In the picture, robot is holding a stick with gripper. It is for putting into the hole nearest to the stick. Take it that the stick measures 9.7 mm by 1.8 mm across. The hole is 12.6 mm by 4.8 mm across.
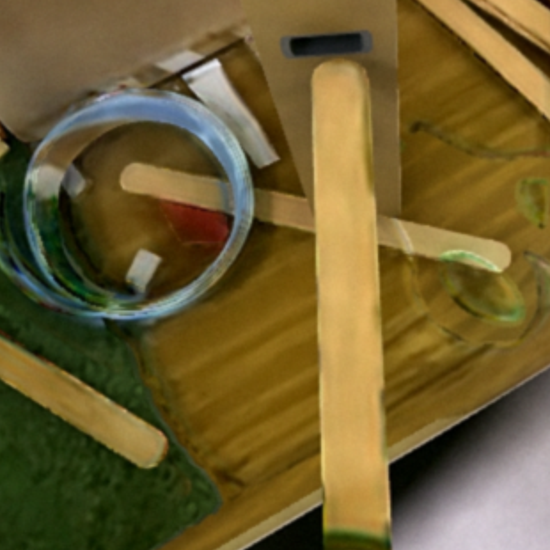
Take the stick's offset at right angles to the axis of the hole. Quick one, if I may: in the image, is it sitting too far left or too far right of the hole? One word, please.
right
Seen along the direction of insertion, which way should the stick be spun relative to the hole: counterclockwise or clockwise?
It should be spun counterclockwise.
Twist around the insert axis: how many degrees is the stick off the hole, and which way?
6.9°, clockwise
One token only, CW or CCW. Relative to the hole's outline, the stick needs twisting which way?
CCW
